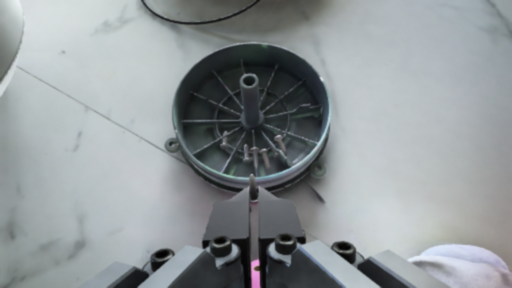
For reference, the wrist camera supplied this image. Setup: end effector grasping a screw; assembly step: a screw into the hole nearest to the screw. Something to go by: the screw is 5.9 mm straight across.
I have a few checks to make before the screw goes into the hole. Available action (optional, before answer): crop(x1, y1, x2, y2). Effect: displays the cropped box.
crop(200, 98, 390, 288)
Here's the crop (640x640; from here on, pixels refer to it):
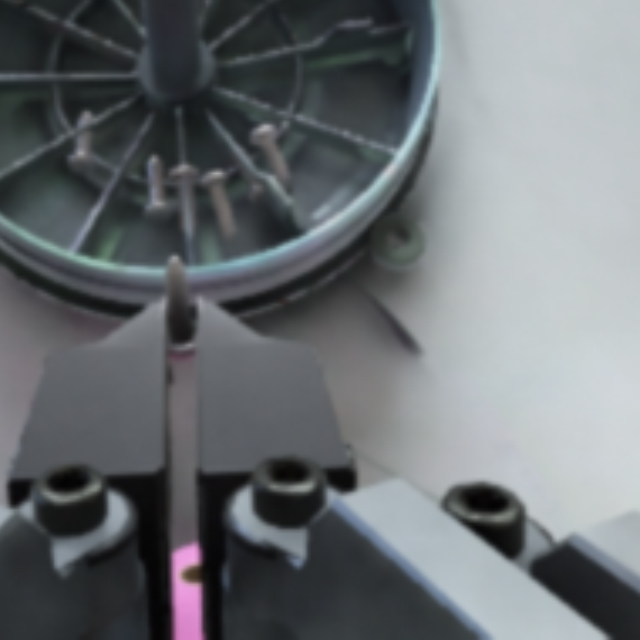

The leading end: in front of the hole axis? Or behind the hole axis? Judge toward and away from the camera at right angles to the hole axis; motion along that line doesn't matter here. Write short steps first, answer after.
Leading end at [183, 356], hole at [203, 573]
Gap along the axis ≈ 34.5 mm
Pushed straight in, it lands at [203, 592]
Its miss has a component of 19.0 px toward the viewer
Scale that way ≈ 3.08 px/mm
Offset = 19.0 / 3.08 = 6.2 mm
Final answer: in front

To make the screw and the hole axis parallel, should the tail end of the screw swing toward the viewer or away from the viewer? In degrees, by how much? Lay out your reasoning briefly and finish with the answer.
If it were straight, the screw would be seen about 78° from end-on
It's seen about 65° from end-on
Its tail end leans 78 - 65 = 13° toward the viewer, so its leading end points away from the viewer
Final answer: 13° away

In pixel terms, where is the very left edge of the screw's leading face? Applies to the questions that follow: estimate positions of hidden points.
[162, 358]

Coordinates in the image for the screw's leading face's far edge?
[182, 347]

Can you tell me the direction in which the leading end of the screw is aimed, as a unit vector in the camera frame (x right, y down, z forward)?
[0.08, 0.97, 0.22]

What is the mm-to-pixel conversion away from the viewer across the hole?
2.9

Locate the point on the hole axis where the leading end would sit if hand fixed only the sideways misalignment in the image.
[184, 347]
